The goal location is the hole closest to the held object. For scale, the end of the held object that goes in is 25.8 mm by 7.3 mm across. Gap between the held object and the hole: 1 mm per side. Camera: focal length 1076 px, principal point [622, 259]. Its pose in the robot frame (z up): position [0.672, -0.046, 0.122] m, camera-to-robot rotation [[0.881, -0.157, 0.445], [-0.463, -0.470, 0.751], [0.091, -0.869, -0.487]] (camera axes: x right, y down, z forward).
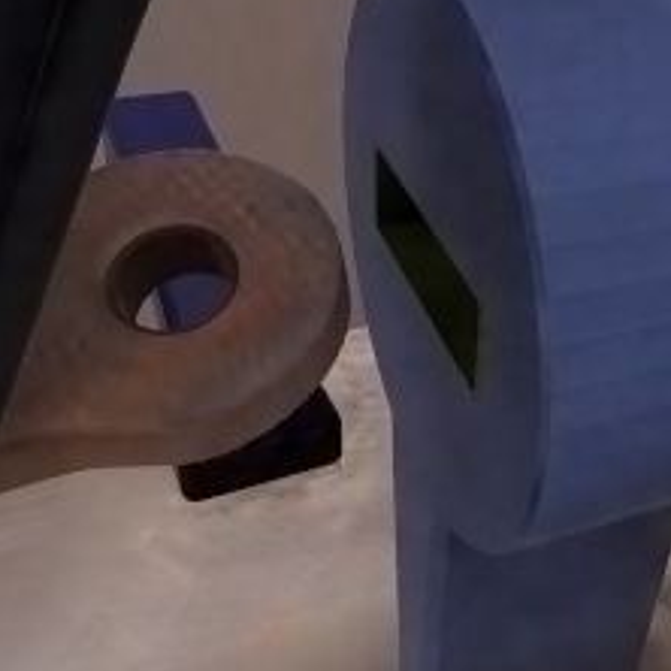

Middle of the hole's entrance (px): [421, 260]
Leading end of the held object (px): [338, 246]
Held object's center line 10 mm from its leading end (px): [221, 286]
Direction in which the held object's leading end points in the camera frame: [0.88, -0.33, 0.33]
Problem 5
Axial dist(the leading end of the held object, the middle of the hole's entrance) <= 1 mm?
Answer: No
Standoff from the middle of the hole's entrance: 7 mm
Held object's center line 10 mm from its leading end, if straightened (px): [216, 265]
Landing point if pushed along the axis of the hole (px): [422, 233]
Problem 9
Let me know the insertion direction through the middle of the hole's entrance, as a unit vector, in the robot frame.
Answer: [1.00, 0.00, 0.00]
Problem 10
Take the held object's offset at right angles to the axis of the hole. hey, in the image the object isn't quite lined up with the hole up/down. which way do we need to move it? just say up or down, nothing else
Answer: down
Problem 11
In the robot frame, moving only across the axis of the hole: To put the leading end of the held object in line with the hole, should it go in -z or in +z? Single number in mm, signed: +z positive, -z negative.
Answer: -3
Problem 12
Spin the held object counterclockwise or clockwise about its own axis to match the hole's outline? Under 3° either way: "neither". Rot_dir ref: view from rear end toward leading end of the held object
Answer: Counterclockwise
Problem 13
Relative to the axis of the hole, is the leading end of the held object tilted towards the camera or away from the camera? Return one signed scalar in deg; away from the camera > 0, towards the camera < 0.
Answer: -7
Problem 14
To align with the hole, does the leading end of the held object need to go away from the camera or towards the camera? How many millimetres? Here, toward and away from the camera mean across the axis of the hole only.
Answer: 2 mm away
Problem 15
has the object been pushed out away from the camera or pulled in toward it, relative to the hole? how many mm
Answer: pulled in toward the camera, 2 mm
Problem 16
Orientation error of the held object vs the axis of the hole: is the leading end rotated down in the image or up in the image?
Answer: Up
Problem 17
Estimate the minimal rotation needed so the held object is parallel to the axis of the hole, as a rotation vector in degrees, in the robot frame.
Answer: [0, 12, 0]
